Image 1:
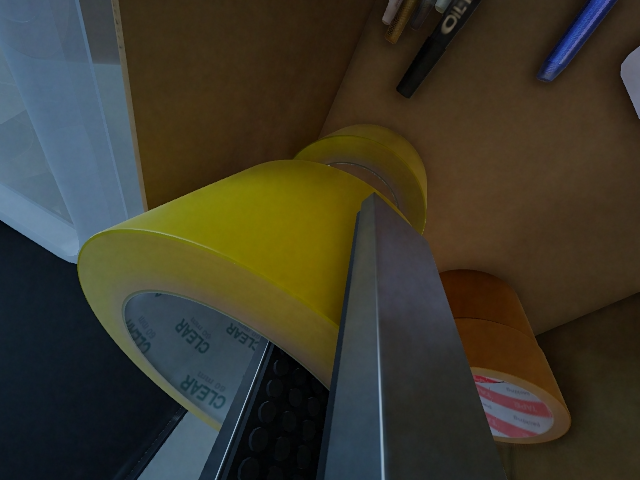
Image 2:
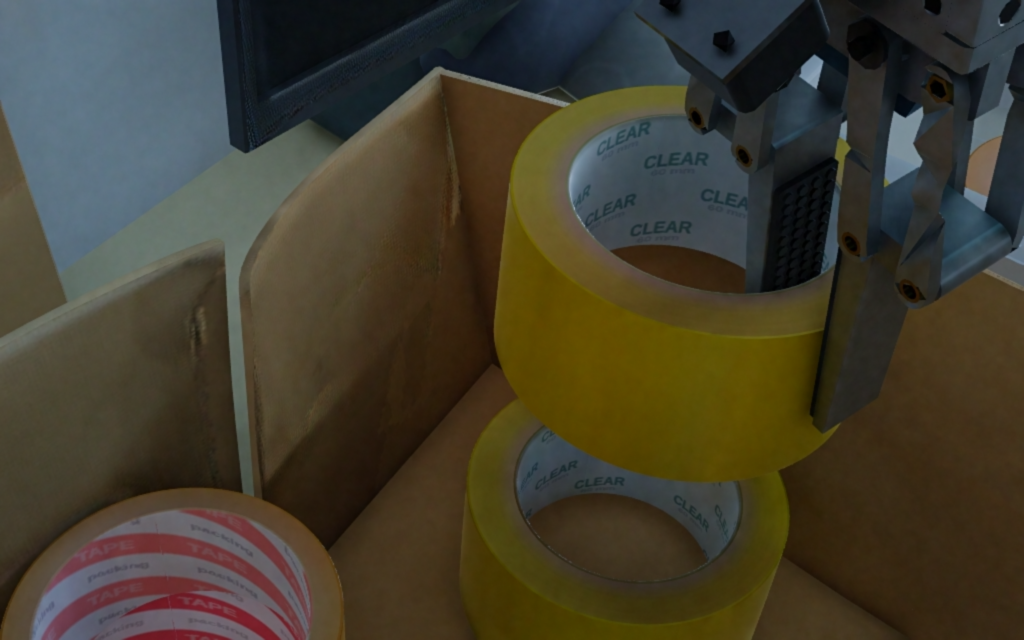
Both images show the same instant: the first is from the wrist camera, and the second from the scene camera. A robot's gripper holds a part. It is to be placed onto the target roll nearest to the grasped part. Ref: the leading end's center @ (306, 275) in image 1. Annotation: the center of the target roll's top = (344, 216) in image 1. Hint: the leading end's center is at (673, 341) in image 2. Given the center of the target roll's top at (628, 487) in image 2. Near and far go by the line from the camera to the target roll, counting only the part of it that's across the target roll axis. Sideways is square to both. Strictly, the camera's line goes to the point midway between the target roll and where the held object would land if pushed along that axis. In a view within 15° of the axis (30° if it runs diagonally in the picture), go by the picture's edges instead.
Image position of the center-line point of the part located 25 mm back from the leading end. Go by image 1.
(284, 311)
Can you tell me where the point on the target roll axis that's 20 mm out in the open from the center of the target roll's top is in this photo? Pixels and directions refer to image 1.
(336, 227)
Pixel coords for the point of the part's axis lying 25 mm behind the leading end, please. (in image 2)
(687, 285)
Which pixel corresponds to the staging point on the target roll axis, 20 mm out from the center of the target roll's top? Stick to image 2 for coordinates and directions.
(635, 452)
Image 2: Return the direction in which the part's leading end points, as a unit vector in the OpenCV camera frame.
[-0.09, 0.72, 0.69]
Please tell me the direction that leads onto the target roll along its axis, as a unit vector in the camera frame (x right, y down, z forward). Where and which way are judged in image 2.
[-0.07, 0.73, 0.68]
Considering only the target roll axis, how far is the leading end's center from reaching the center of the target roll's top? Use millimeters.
80.5 mm
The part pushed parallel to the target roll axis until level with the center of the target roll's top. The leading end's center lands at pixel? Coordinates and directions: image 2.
(638, 496)
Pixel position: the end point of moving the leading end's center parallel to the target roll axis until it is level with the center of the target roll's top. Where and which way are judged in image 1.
(348, 212)
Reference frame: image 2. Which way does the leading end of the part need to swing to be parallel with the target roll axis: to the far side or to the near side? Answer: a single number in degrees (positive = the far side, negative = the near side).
-1
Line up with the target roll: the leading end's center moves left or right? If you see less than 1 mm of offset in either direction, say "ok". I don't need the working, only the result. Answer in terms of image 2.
left
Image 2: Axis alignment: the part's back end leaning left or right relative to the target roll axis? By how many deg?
1° right
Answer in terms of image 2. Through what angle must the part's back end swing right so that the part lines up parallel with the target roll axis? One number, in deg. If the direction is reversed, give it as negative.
-1
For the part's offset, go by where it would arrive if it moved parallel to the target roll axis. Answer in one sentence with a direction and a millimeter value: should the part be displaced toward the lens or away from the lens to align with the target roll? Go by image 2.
It should be displaced 3.2 mm away from the lens.
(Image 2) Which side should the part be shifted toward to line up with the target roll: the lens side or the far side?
the far side
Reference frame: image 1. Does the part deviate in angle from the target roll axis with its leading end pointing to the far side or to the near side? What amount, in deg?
1° to the far side
